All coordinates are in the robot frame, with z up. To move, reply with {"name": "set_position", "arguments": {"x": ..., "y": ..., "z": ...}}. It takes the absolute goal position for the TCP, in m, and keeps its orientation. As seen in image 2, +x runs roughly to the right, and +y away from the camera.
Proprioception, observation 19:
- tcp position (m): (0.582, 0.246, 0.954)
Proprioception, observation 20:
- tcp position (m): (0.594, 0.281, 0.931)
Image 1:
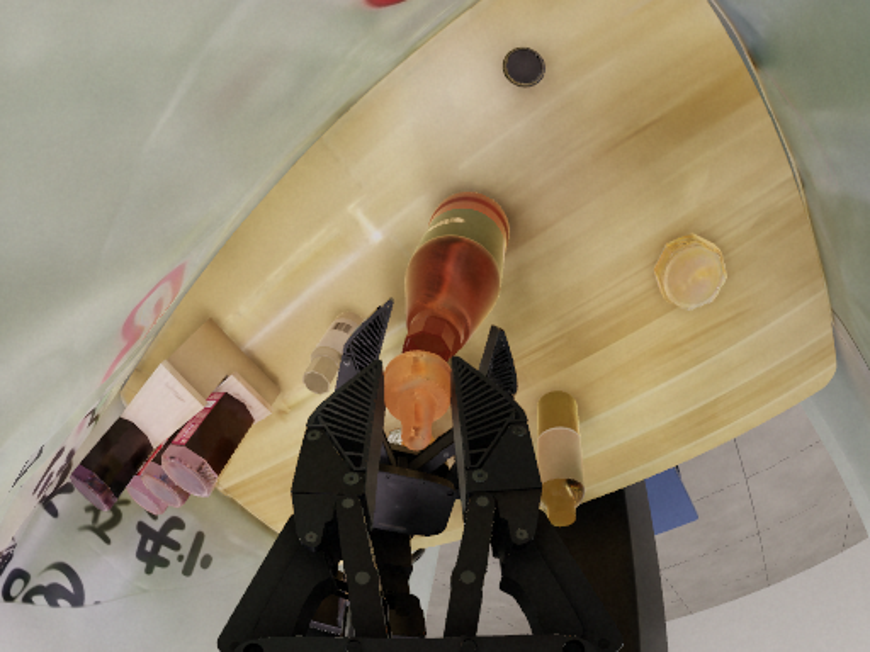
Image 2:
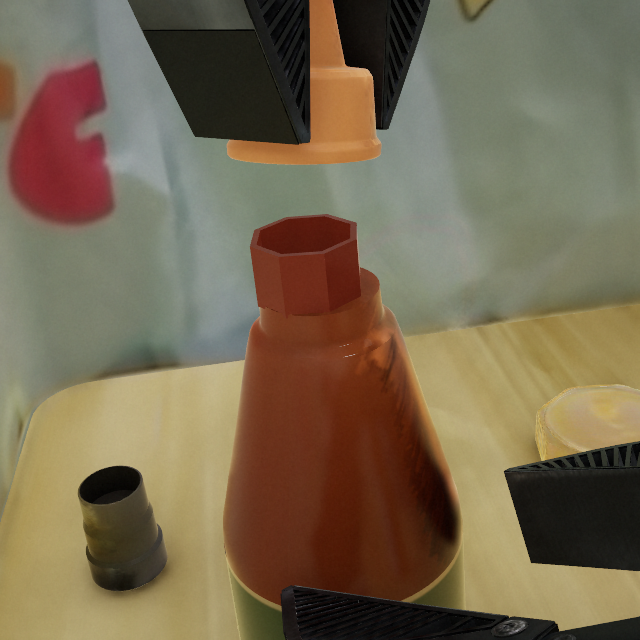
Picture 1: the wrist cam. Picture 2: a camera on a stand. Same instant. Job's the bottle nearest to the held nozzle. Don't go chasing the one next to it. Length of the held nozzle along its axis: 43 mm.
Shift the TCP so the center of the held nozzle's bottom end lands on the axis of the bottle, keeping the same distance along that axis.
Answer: {"name": "set_position", "arguments": {"x": 0.592, "y": 0.283, "z": 0.931}}
